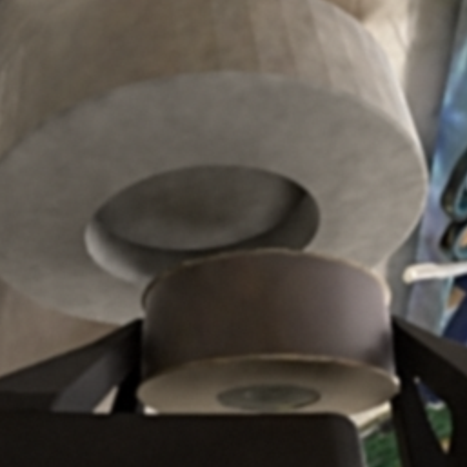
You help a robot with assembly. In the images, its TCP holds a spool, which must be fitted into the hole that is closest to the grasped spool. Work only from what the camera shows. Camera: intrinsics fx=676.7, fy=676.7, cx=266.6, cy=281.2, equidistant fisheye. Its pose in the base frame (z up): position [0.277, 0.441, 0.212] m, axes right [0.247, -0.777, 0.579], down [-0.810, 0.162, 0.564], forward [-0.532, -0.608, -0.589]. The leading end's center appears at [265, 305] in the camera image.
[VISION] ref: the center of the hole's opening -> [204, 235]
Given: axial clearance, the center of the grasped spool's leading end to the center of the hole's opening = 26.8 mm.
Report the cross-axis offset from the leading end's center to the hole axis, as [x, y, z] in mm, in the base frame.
[-7.5, 10.7, -7.8]
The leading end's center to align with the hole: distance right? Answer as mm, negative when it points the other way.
-14.9
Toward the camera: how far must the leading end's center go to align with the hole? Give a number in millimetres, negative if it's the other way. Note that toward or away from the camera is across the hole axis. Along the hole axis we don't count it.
-3.1
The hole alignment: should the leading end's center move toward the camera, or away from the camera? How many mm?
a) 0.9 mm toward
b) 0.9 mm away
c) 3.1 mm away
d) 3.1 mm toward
c
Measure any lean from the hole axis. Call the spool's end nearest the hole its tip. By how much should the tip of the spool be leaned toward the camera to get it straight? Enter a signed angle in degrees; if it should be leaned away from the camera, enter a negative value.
-2°
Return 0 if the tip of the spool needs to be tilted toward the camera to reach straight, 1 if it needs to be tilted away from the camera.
1
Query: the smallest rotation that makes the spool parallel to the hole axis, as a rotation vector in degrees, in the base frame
[5, 5, 1]
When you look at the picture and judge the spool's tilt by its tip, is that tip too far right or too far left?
The tip is too far right.
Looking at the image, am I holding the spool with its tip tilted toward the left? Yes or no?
No
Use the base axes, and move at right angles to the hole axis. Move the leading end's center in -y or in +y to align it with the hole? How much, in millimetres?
+y, 10.7 mm
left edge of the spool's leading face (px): [143, 308]
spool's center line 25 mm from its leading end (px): [268, 393]
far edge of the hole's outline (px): [214, 287]
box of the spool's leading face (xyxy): [142, 249, 389, 345]
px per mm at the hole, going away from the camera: 1.7
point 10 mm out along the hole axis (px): [207, 265]
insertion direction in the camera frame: [-0.14, -0.89, 0.44]
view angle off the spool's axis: 68°
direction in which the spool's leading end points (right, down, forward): [-0.02, -0.91, 0.41]
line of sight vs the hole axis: 59°
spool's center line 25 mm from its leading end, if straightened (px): [279, 391]
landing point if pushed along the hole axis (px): [253, 223]
